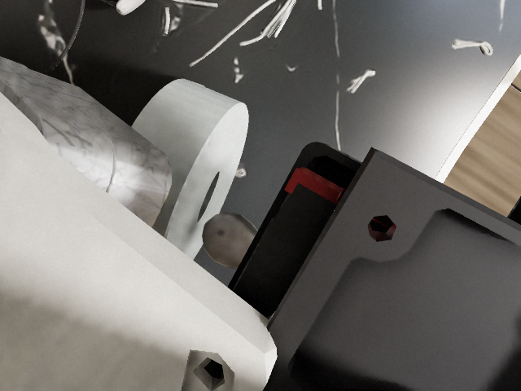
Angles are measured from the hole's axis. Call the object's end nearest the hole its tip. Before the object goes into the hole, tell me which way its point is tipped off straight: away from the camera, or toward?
Away

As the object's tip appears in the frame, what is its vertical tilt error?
Tip tilted up

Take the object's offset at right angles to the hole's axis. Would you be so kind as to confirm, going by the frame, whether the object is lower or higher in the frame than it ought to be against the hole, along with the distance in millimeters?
Lower, 8.6 mm
